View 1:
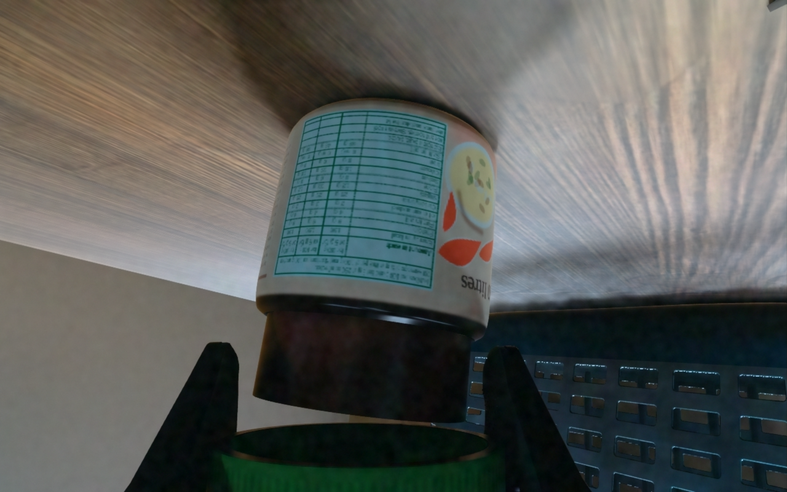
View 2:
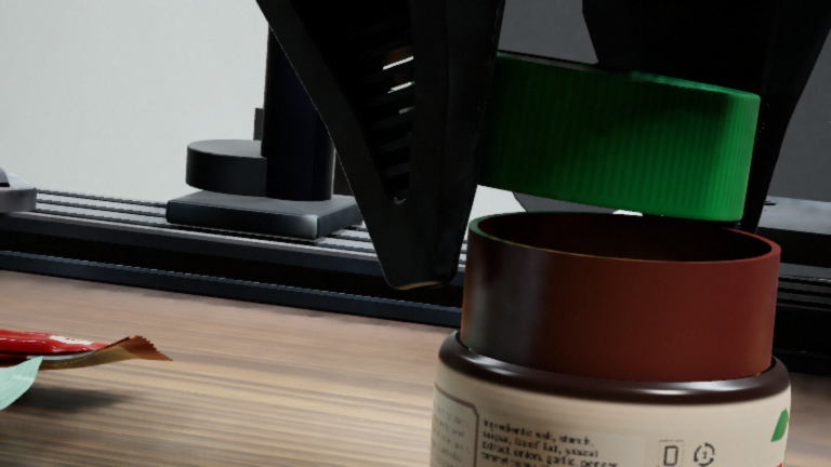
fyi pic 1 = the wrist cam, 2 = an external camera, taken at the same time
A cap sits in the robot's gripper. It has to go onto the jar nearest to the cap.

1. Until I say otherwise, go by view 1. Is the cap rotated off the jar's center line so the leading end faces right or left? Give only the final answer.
left
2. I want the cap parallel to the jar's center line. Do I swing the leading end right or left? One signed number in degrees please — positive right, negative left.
6
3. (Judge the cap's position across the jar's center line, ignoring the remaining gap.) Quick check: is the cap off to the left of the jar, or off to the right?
It's off to the right.
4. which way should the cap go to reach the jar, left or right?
left
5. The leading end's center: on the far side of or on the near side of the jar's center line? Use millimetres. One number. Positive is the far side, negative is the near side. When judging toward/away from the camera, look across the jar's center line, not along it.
-18.9
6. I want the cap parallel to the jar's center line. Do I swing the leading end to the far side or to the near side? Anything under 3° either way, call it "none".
none
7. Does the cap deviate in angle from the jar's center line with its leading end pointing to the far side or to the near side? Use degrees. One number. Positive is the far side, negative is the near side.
-1
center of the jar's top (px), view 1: (359,406)
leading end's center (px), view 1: (360,438)
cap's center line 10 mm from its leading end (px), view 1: (358,483)
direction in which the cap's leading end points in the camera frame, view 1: [0.01, -0.97, 0.24]
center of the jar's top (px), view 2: (624,235)
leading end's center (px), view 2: (568,189)
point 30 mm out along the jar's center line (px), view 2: (636,77)
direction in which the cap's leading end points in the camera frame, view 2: [-0.16, 0.98, 0.10]
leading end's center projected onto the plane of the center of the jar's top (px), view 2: (566,219)
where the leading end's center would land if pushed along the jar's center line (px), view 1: (363,412)
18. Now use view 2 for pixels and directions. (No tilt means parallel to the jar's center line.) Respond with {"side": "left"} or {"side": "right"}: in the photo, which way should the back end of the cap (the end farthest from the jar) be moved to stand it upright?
{"side": "left"}
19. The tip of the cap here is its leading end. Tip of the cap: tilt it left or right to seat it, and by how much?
Right by 5°
